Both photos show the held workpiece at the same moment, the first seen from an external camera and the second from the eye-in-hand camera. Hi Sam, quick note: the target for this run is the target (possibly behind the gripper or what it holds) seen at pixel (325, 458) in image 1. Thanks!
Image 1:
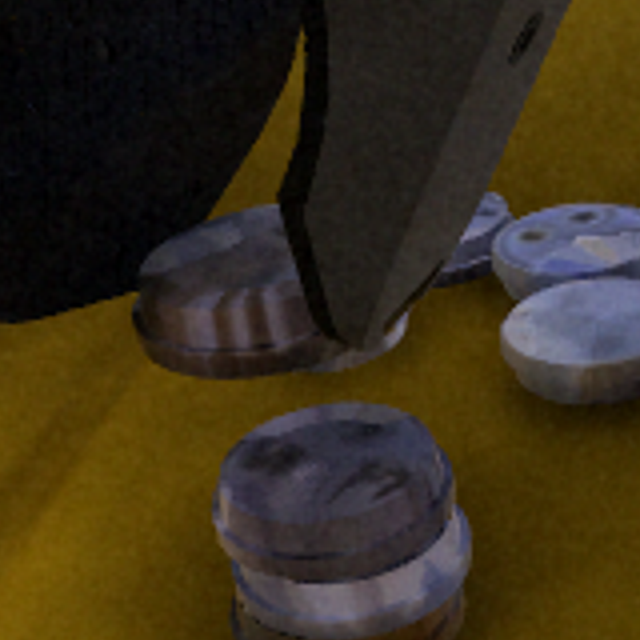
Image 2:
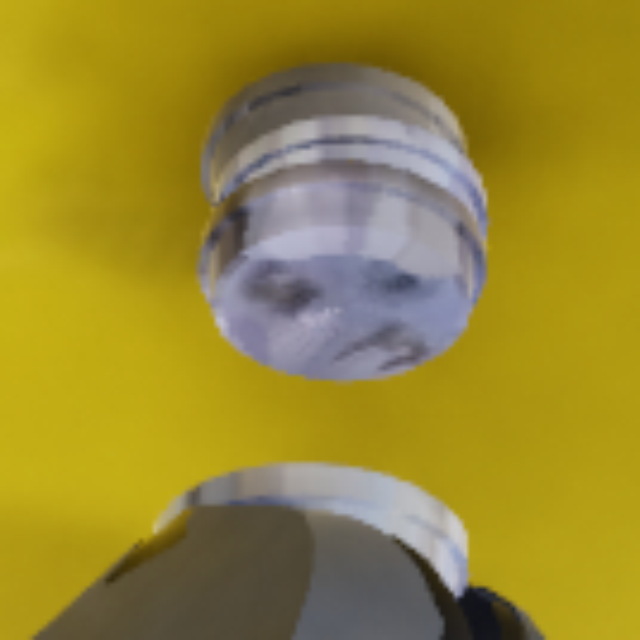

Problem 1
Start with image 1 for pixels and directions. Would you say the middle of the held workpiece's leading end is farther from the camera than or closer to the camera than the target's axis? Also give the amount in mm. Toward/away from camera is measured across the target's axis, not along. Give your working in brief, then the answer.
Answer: Image 1: leading end at (272, 314), target at (325, 458)
Image 2: leading end at (309, 540), target at (341, 309)
Let g be the gap along the axis, d the offset away from image 1's camera, and s the offset to the right in image 1
s ≈ -2.4 mm
In image 1 it looks 14.4 mm out along the axis: 0.85 g + 0.52 d = 14.4
In image 2 it looks 19.0 mm out along the axis: 0.8 g - 0.6 d + 0.01 s = 19.0
Solving: g = 20.0 mm, d = -5.0 mm
Final answer: 5.0 mm closer
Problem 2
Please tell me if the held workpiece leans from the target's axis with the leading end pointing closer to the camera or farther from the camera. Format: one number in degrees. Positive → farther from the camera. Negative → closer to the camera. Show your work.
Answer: Leading end at (272, 314)
10 mm back along its center line: (251, 217)
If it were straight, that would be at (252, 217)
The difference has a component of 0.4 px farther from the camera
At about 4.14 px/mm, that's 0.4 / 4.14 = 0.1 mm
Its back end leans asin(0.1 / 10) = 1° that way, so its leading end points closer to the camera
Final answer: -1
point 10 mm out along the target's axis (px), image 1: (309, 376)
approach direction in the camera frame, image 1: [0.17, 0.84, 0.52]
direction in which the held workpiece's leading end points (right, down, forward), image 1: [0.18, 0.84, 0.51]
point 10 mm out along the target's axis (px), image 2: (340, 405)
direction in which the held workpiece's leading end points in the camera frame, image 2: [0.03, -0.78, 0.63]
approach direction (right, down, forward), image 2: [0.02, -0.78, 0.62]
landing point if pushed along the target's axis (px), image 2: (313, 341)
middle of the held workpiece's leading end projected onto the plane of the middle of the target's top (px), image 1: (307, 488)
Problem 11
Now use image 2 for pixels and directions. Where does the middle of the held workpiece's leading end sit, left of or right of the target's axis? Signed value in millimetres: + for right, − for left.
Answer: -2.4
